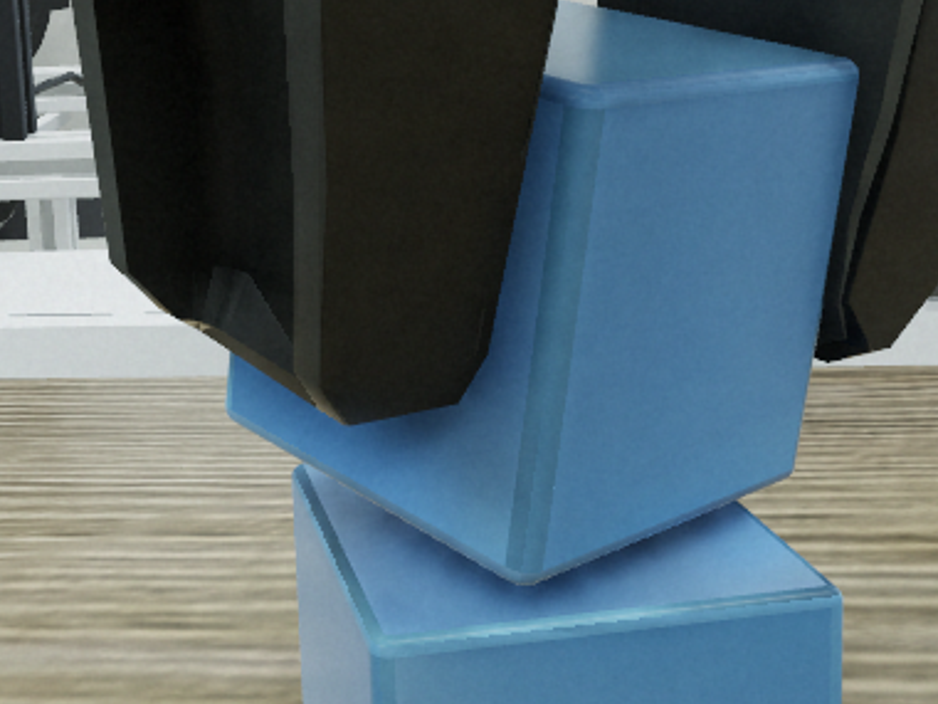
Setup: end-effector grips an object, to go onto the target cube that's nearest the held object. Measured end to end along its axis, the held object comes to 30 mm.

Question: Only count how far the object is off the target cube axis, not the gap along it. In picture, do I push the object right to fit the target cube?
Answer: Yes

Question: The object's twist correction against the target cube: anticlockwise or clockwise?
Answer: The twist correction is clockwise.

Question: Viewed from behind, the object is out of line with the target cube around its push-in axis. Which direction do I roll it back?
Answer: Clockwise

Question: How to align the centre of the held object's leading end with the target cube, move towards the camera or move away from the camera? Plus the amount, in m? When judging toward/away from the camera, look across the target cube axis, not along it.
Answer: 0.0020 m towards

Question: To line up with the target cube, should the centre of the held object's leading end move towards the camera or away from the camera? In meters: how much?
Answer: 0.0020 m towards

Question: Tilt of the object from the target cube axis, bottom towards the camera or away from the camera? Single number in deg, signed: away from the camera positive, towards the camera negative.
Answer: 3

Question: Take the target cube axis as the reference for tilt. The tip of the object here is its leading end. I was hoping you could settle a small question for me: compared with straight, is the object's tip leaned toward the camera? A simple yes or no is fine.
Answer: No

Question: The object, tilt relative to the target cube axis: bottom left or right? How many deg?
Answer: 8° left

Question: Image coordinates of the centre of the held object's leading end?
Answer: [504, 449]

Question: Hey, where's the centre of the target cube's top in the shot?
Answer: [536, 517]

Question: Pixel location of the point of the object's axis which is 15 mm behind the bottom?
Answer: [530, 245]

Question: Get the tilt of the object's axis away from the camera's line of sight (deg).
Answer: 66

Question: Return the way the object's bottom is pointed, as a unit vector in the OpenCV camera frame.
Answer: [-0.08, 0.97, 0.23]

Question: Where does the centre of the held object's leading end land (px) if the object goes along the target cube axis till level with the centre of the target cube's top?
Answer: [506, 505]
